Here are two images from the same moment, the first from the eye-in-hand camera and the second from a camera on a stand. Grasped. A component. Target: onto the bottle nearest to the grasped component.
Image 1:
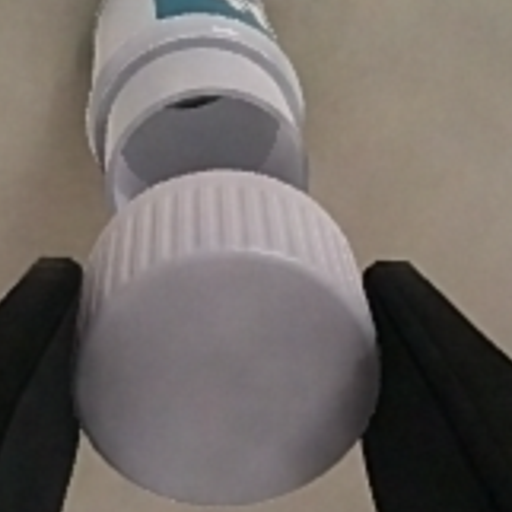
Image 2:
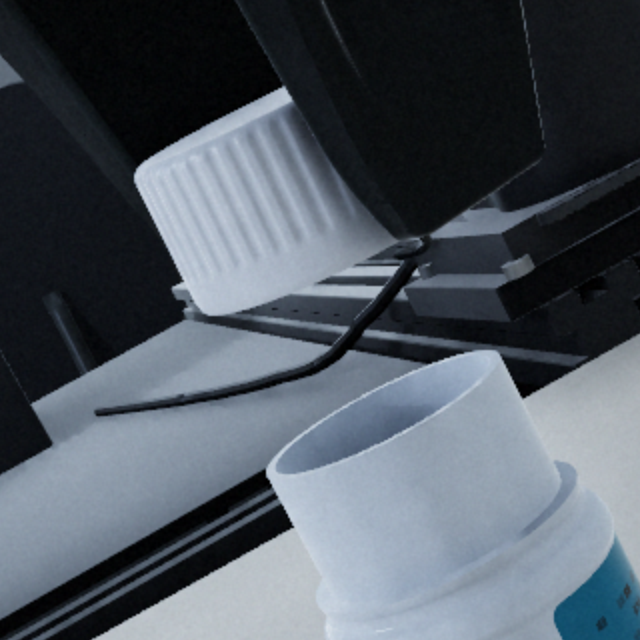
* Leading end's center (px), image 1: (220,291)

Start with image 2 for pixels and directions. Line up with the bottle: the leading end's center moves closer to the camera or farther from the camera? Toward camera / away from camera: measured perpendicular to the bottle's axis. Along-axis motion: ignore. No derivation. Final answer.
Closer

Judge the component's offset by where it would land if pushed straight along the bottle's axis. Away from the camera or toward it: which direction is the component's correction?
Toward the camera.
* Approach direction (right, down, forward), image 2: [0.46, 0.86, 0.21]
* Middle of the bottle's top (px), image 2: (381,412)
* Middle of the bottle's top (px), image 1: (208,182)
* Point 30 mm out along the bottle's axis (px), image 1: (232,305)

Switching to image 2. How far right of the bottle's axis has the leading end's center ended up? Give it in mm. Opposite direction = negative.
+4.5

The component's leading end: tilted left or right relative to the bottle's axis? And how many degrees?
Left, 1°

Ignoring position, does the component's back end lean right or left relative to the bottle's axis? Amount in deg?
Right, 1°
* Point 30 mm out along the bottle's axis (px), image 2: (262,183)
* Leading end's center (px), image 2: (338,244)

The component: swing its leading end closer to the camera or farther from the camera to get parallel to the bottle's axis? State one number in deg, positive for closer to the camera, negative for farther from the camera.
+3

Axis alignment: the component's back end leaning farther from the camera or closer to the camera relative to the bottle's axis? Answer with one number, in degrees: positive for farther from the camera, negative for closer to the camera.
-3
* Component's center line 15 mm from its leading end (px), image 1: (225,368)
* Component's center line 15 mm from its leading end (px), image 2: (281,126)
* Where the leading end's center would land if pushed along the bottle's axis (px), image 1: (206,213)
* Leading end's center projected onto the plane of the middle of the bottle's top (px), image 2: (413,391)

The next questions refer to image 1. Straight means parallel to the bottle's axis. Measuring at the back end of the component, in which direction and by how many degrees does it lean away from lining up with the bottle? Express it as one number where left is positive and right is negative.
+4°

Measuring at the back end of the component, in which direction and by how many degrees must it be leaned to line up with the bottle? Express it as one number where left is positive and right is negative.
-4°
